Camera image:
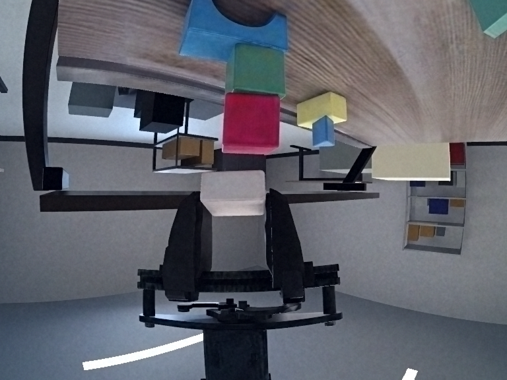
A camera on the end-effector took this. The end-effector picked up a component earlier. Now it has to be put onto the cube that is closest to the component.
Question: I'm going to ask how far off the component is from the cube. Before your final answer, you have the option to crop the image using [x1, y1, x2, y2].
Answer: [130, 100, 310, 280]
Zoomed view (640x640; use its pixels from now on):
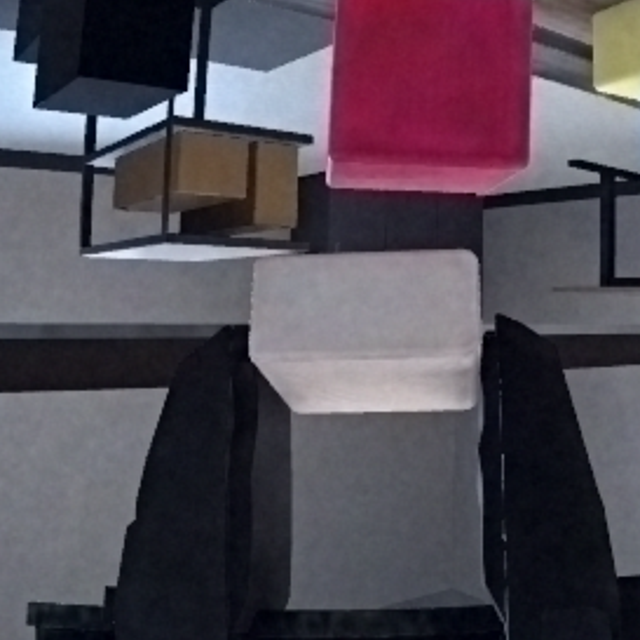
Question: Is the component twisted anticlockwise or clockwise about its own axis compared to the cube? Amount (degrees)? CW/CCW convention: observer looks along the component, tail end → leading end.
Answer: anticlockwise, 10.2°
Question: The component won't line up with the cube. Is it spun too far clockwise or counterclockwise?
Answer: It's spun 10.2° too far counterclockwise.
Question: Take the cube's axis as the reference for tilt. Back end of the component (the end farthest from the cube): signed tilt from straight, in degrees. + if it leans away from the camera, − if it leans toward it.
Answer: -21.0°
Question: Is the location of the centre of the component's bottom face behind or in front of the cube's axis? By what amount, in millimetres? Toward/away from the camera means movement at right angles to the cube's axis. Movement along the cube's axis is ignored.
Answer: Unclear from this view: probably between 15.0 mm in front and 4.0 mm in front. I'd look again from closer, or from another side.
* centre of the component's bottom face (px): (374, 290)
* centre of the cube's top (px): (419, 179)
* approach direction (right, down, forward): [0.02, -1.00, -0.01]
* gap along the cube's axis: 18.0 mm
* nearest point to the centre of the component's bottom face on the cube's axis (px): (417, 292)
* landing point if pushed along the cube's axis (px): (377, 170)
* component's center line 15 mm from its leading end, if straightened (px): (373, 390)
